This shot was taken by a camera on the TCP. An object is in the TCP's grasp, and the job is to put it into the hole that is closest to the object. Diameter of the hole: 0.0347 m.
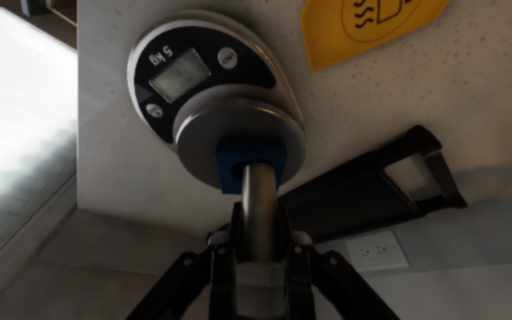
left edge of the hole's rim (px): [230, 171]
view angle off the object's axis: 53 degrees
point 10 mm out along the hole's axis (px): [246, 180]
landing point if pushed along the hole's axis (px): [258, 170]
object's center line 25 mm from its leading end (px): [259, 193]
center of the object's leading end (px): [258, 171]
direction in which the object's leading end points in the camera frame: [0.00, -0.76, 0.65]
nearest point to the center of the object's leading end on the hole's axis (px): [246, 173]

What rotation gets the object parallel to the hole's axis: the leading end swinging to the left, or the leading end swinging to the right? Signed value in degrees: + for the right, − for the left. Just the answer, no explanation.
+1
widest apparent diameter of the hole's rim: 33 px
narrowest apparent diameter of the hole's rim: 21 px
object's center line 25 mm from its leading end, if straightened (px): [258, 192]

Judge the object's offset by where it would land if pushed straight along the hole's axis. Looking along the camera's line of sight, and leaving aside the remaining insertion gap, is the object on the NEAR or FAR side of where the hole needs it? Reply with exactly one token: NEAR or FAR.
NEAR

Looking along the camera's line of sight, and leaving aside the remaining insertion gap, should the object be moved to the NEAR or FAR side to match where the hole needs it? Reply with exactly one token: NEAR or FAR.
FAR

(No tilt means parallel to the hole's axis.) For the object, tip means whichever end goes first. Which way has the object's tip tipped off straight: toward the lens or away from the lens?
Toward the lens, by 2°.
